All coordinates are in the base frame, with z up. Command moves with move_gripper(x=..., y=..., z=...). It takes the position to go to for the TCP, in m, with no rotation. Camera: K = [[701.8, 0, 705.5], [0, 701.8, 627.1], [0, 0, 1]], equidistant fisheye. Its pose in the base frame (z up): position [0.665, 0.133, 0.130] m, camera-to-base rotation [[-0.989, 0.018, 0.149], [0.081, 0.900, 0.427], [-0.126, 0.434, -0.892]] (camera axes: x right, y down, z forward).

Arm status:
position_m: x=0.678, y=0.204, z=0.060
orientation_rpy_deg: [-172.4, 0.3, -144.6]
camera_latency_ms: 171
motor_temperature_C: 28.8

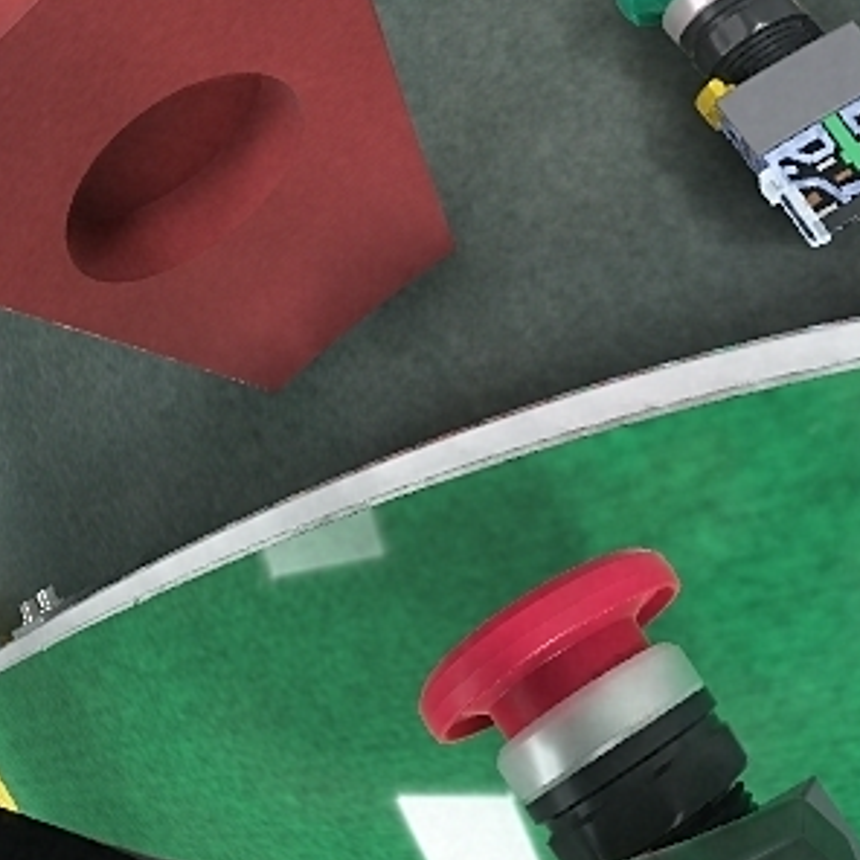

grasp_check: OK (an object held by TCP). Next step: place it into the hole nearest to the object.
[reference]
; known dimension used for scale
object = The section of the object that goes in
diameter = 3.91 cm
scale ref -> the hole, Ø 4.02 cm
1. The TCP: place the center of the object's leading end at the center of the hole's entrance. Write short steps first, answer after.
Now at x=0.678, y=0.204, z=0.060
Move by x=0.044, y=-0.071, z=0.003
x: 0.678 + 0.044 = 0.722
y: 0.204 - 0.071 = 0.133
z: 0.060 + 0.003 = 0.063
Answer: move_gripper(x=0.722, y=0.133, z=0.063)

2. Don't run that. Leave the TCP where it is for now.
move_gripper(x=0.678, y=0.204, z=0.060)
